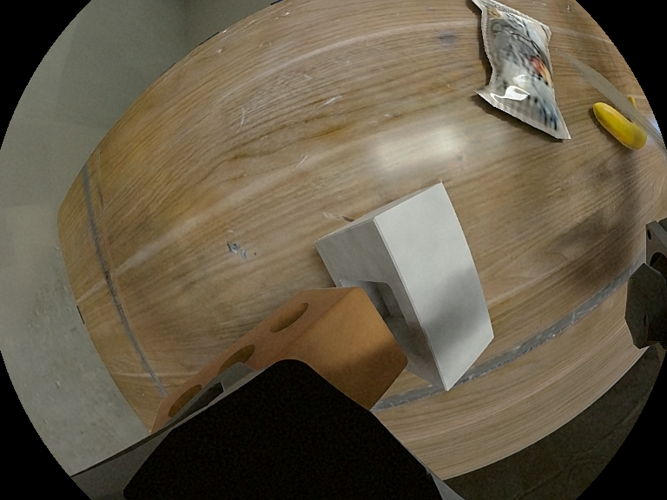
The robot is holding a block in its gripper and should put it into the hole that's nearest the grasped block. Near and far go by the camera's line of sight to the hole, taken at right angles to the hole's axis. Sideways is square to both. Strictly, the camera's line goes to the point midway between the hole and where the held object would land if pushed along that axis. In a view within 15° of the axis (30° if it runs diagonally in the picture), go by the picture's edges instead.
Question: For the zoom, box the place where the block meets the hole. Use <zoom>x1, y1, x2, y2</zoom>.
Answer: <zoom>270, 190, 490, 410</zoom>
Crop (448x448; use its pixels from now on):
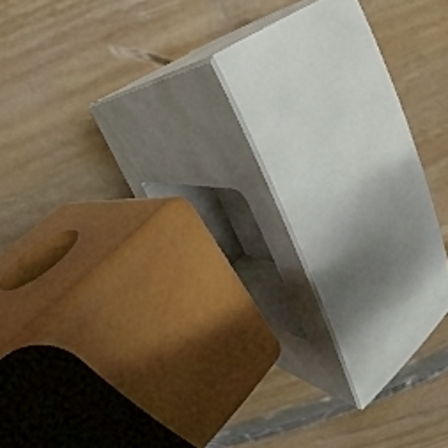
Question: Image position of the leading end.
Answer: (164, 265)
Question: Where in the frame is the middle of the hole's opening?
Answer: (214, 252)
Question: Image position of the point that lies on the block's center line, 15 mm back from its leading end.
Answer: (119, 310)
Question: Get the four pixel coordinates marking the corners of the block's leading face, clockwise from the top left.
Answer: (69, 199), (190, 190), (286, 344), (149, 308)
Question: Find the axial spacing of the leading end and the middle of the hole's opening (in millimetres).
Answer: 16.8
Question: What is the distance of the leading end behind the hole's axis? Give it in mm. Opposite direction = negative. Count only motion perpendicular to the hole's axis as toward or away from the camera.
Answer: -14.0
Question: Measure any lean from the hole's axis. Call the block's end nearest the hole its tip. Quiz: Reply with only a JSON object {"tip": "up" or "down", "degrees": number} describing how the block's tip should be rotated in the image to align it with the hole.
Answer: {"tip": "down", "degrees": 11}
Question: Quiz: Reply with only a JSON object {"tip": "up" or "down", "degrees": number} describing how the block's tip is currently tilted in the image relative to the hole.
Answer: {"tip": "up", "degrees": 11}
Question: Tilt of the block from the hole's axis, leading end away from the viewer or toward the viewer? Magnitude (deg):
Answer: 7° away
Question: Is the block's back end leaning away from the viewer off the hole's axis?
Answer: No
